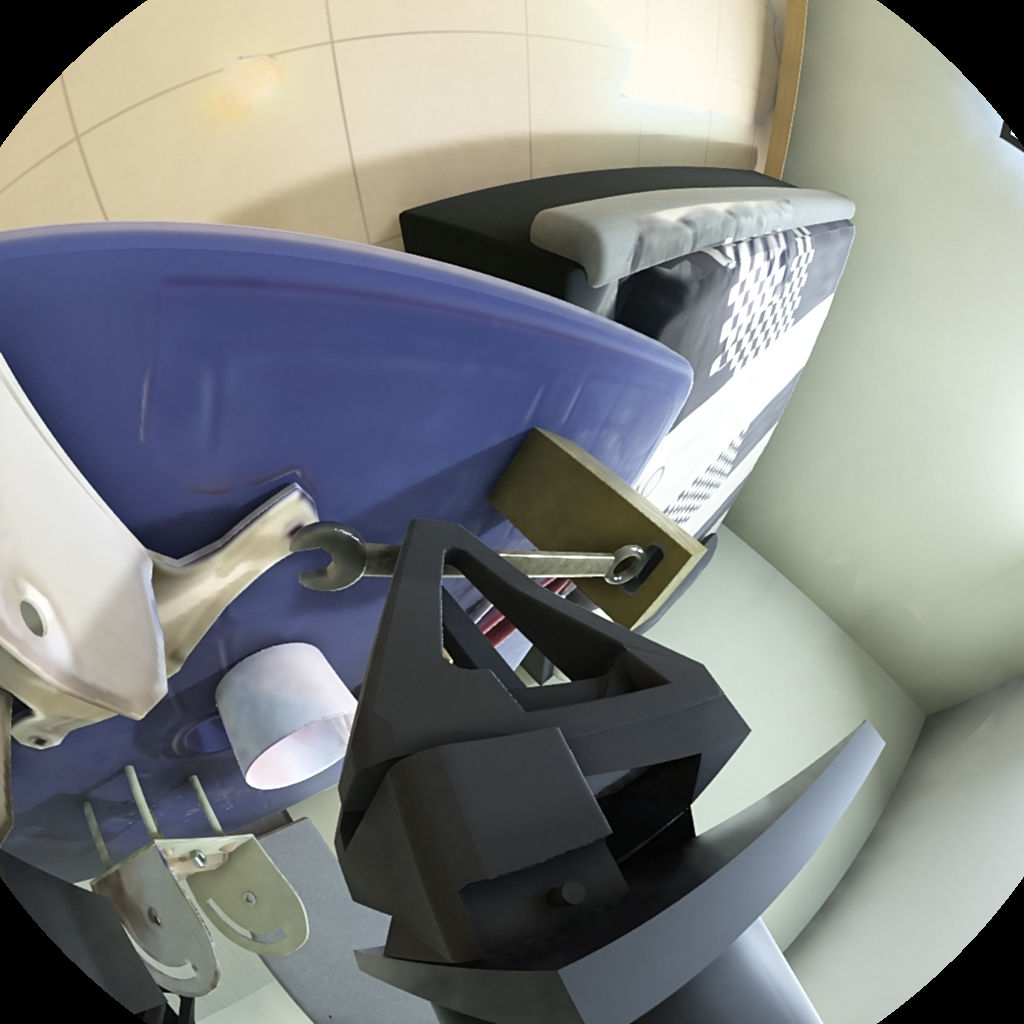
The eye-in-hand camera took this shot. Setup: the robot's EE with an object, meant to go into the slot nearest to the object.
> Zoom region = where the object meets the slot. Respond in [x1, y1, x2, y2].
[490, 450, 730, 690]
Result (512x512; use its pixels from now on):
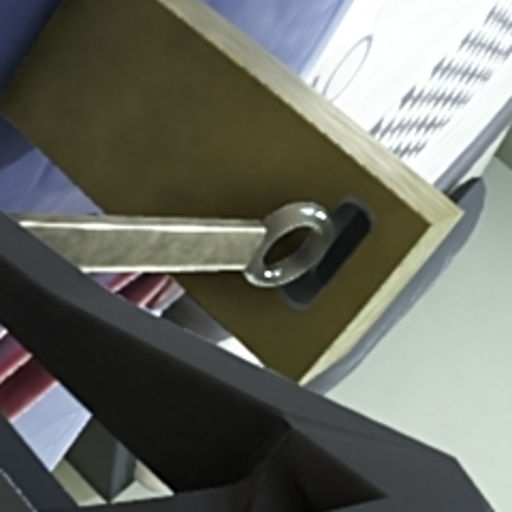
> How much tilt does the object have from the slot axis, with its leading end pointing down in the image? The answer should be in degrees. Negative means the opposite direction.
11
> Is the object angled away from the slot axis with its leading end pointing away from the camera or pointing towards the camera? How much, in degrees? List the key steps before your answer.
Leading end at [322, 245]
50 mm back along its center line: [88, 244]
If it were straight, that would be at [214, 275]
The difference has a component of 132.6 px away from the camera
At about 6.27 px/mm, that's 132.6 / 6.27 = 21.1 mm
Its tail end leans asin(21.1 / 50) = 25° that way, so its leading end points towards the camera
So: towards, 25 degrees
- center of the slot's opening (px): [324, 253]
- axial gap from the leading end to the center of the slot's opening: 1.1 mm
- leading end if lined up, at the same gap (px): [323, 254]
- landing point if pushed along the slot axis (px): [324, 244]
